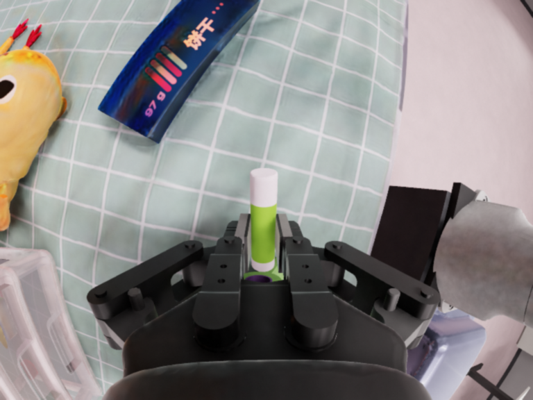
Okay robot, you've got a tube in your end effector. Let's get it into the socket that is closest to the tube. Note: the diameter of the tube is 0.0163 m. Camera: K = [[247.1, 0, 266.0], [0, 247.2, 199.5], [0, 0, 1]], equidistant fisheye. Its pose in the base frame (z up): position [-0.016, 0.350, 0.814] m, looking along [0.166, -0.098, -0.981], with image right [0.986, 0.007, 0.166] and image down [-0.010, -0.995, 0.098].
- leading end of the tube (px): [263, 264]
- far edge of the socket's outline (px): [258, 275]
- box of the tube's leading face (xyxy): [251, 257, 274, 272]
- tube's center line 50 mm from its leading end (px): [263, 202]
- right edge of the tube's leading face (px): [274, 264]
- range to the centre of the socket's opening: 18.2 cm
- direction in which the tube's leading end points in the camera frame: [-0.01, 0.90, 0.44]
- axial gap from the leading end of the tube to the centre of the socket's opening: 1.15 cm
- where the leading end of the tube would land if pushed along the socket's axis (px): [263, 279]
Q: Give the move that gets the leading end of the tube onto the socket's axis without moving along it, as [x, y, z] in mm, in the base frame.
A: [-3.6, 0.0, 1.2]
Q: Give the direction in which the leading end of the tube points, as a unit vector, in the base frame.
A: [0.05, -0.94, -0.34]
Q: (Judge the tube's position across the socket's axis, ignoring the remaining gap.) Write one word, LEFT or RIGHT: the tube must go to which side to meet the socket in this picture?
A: LEFT
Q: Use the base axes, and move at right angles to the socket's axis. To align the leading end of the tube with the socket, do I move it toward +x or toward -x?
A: -x
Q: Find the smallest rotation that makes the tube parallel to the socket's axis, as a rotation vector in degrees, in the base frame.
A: [-20, 0, -3]
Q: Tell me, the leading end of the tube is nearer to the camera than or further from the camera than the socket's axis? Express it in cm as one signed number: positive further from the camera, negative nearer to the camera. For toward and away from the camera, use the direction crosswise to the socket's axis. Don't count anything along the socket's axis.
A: 0.17
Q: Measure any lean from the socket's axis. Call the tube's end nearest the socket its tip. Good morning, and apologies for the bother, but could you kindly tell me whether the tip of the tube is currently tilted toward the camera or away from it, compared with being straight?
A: Away
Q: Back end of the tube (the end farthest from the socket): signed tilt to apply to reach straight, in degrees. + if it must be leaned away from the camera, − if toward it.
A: 20.3°
